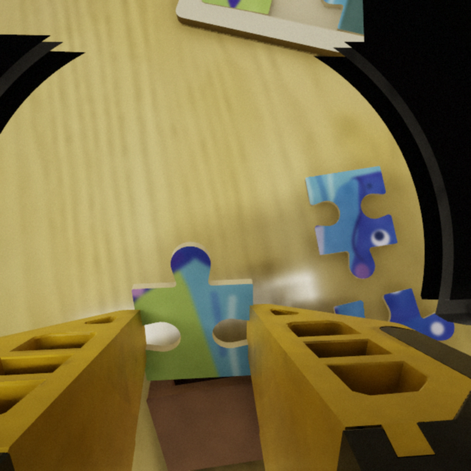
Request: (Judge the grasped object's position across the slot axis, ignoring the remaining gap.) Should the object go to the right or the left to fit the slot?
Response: It should go to the right.
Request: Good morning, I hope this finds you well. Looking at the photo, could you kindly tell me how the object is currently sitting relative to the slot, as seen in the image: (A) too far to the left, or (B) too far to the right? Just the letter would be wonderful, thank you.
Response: A
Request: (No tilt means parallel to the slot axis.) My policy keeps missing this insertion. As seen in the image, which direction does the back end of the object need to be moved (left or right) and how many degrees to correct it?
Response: Left, 6.2 degrees
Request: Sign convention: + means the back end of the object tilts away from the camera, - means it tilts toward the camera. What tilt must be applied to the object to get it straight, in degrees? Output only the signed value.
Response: +5.8
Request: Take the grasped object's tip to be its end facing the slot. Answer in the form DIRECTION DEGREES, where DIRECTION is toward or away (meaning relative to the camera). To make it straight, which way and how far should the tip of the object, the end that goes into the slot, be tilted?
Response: toward 5.8
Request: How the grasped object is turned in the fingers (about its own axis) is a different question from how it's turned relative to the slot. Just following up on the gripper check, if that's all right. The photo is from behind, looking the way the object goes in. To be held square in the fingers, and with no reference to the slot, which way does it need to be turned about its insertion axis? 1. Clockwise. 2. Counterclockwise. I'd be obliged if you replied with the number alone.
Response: 2
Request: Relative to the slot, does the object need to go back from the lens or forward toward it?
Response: Back from the lens, 4.0 mm.
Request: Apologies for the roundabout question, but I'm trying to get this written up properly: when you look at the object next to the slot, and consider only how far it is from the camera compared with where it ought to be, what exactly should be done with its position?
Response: Move it farther from the camera
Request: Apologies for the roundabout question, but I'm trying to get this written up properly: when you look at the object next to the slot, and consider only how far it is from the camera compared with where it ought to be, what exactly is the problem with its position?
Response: It's too close to the camera
